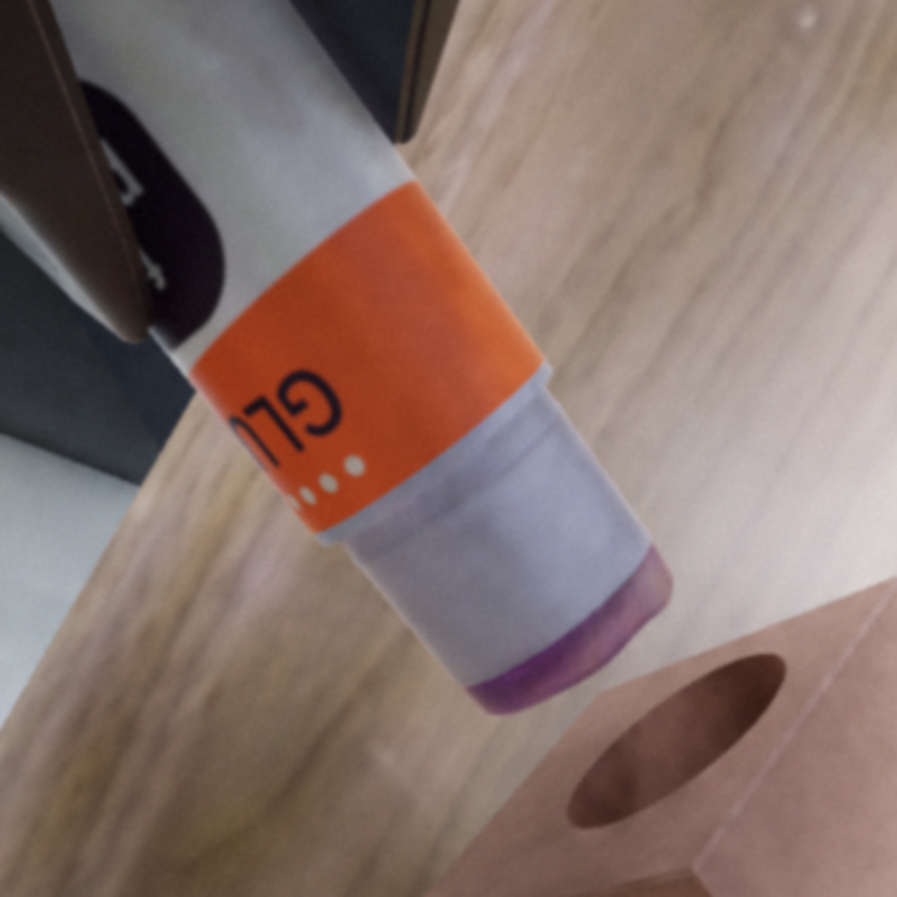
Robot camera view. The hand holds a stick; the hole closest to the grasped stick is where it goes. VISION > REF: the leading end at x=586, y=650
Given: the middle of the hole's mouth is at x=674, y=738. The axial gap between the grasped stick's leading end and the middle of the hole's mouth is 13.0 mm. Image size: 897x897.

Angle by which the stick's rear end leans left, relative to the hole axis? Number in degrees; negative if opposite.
-0.3

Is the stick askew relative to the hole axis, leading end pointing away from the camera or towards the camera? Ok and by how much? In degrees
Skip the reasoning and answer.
2.6° away

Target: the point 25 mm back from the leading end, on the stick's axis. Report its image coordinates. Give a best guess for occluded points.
x=432, y=447

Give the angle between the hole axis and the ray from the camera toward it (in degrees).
72.8

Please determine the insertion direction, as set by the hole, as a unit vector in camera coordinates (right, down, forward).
[0.59, 0.77, 0.26]

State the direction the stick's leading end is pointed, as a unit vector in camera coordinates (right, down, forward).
[0.57, 0.76, 0.31]

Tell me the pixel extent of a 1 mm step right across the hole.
9.8

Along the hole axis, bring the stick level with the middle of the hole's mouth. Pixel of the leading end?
x=662, y=749

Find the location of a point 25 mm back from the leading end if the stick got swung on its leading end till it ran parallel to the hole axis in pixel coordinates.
x=430, y=447
